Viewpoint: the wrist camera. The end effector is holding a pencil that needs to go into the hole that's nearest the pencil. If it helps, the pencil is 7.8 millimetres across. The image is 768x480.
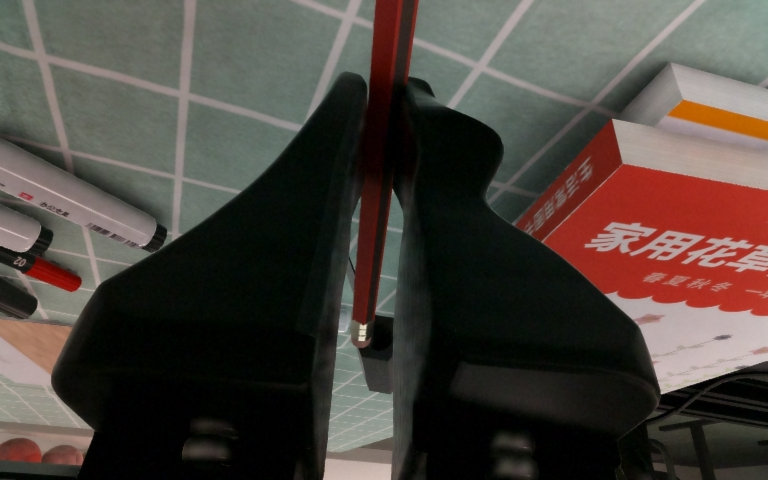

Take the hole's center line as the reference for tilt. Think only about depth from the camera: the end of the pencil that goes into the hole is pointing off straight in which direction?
Toward the camera
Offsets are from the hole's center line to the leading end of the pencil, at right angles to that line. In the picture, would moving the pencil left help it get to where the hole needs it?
No
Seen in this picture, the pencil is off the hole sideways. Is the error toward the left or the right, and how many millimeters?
Toward the left, 6.5 mm
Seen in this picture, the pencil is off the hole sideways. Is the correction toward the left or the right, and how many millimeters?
Toward the right, 6.5 mm
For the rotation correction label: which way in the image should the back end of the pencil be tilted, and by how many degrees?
Left, 8°
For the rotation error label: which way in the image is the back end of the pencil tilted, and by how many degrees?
Right, 8°
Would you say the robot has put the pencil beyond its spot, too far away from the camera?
No
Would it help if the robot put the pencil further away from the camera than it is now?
Yes
